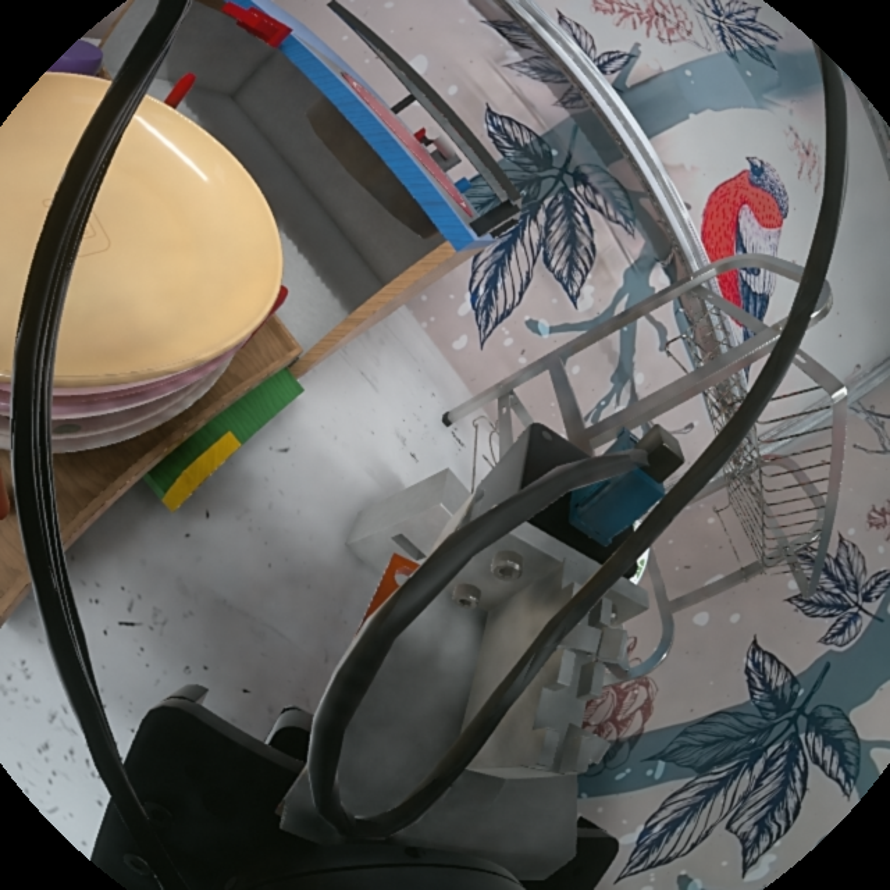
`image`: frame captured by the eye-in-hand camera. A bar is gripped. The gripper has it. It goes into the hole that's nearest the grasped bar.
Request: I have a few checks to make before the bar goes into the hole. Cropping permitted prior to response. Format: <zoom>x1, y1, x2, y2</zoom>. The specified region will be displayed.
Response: <zoom>350, 490, 490, 630</zoom>
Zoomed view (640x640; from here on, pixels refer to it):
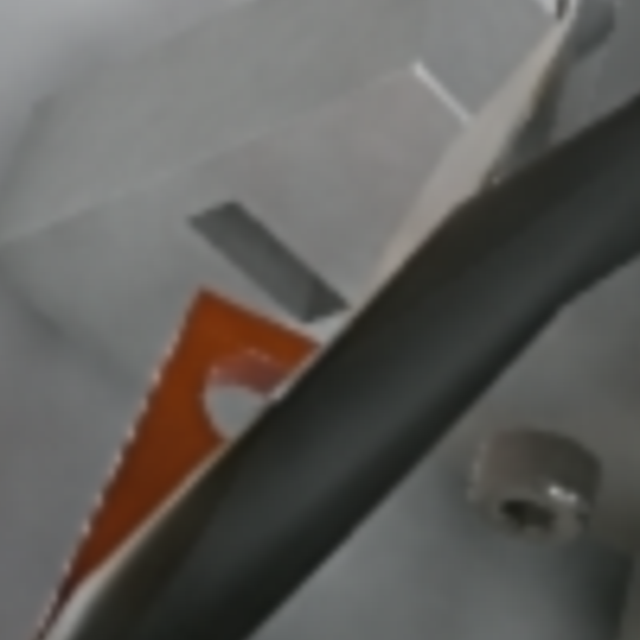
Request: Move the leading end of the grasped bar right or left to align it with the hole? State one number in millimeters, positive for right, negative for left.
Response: -3
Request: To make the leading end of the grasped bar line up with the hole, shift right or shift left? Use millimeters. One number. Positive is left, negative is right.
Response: 3
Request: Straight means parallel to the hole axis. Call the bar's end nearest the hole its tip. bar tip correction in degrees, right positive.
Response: -7
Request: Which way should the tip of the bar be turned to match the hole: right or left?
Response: Left
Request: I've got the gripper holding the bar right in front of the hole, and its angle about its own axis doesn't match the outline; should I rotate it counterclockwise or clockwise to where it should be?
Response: Rotate it 31° clockwise.
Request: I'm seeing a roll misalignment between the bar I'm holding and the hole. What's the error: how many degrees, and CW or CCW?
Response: 31° CCW
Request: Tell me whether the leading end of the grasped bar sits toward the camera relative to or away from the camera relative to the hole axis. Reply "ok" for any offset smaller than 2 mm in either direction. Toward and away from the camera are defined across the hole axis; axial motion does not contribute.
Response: ok
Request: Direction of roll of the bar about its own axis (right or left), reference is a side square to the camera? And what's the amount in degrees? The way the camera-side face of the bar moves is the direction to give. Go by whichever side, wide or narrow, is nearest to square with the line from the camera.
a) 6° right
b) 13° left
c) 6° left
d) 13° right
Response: a
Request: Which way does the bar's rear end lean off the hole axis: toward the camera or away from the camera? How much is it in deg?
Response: Toward, 2°
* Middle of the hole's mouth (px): (270, 265)
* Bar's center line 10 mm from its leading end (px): (252, 398)
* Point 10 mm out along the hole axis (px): (255, 322)
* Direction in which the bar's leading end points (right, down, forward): [0.24, -0.51, 0.83]
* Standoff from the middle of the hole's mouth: 12 mm
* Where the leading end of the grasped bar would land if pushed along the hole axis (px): (293, 273)
